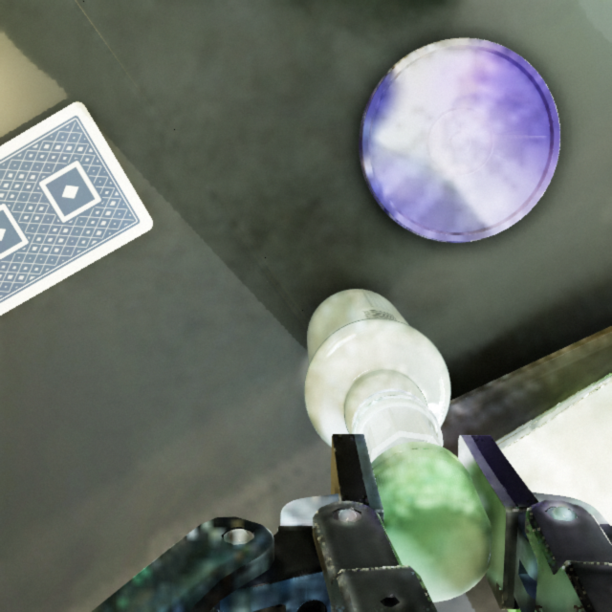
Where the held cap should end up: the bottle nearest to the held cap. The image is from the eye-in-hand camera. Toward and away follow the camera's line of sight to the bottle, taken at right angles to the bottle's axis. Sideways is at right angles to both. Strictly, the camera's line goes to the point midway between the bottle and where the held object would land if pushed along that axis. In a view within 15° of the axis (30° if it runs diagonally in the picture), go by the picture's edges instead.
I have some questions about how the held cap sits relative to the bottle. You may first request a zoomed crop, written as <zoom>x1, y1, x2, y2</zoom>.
<zoom>330, 390, 520, 580</zoom>
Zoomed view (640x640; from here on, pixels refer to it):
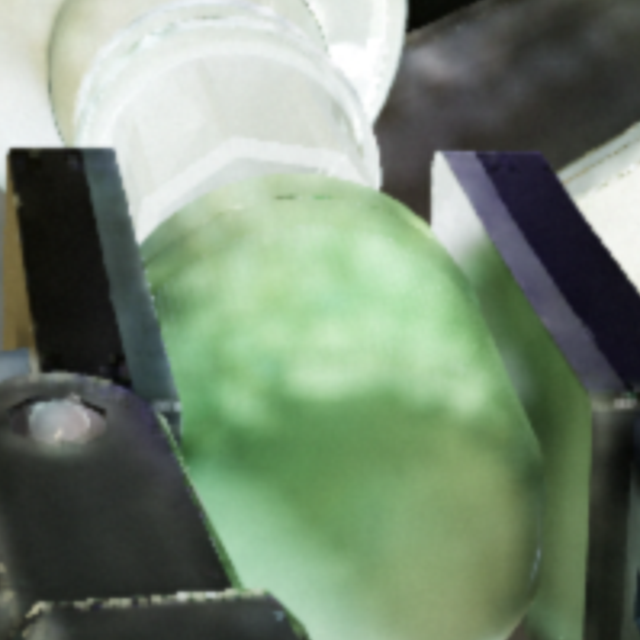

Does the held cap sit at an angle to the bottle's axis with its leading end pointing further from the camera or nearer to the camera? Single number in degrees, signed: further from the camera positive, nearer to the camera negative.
-7

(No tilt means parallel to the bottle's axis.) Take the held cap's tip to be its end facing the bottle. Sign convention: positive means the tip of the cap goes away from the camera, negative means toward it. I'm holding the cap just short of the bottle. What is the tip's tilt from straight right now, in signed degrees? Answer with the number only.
-7
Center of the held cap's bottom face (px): (284, 336)
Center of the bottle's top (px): (264, 270)
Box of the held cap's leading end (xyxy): [101, 171, 468, 494]
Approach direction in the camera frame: [-0.01, -0.17, 0.99]
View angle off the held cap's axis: 33°
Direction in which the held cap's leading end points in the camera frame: [-0.02, -0.30, 0.95]
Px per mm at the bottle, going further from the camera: 13.1
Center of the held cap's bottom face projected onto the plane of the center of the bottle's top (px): (260, 273)
